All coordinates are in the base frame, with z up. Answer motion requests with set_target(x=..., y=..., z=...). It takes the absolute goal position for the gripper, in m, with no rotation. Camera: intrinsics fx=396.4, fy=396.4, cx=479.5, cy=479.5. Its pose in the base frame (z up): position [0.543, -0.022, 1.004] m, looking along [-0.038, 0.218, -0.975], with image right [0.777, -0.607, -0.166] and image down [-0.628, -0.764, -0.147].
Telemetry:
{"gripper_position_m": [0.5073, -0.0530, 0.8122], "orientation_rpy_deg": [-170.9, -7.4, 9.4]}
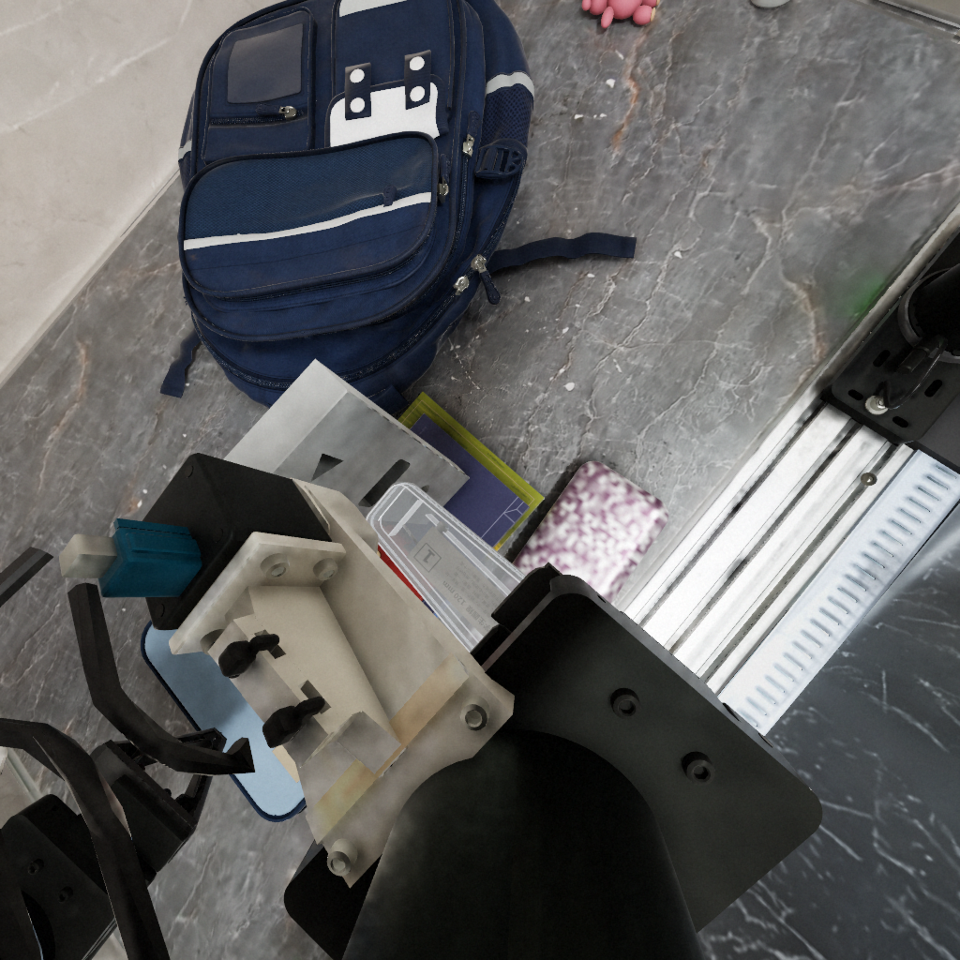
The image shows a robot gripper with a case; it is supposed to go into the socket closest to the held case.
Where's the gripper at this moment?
[0.5073, -0.0530, 0.8122]

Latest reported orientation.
[-170.9, -7.4, 9.4]

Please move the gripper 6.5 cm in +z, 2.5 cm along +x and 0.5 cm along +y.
set_target(x=0.5323, y=-0.0480, z=0.8772)
